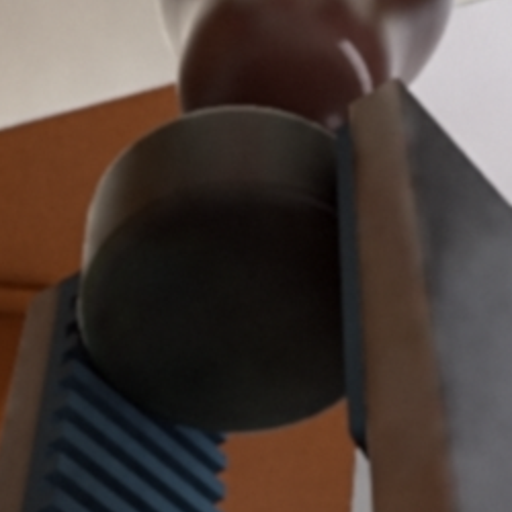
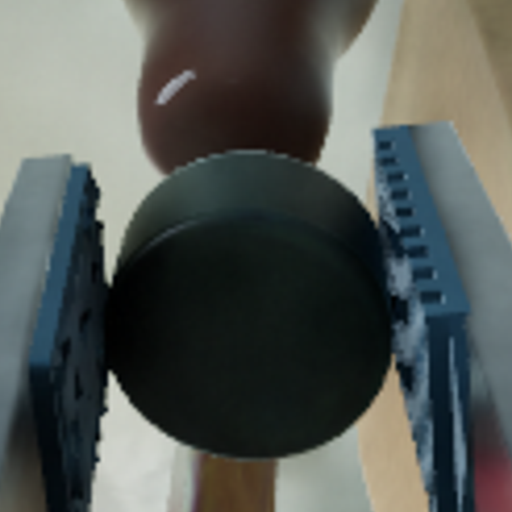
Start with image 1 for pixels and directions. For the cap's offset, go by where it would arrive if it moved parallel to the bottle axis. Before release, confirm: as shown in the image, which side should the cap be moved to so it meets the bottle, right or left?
Right
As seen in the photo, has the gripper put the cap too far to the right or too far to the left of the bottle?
It has put it too far to the left.
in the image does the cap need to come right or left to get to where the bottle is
right
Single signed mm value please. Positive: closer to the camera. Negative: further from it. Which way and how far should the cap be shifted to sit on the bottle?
4.1
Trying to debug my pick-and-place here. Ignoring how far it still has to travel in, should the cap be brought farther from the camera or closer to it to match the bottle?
Closer
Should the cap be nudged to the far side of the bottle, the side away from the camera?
No
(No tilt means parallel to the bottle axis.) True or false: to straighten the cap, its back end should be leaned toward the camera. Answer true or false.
true
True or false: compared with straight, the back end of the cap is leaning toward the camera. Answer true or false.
false
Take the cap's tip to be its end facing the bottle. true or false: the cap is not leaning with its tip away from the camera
true
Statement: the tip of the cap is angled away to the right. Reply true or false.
false
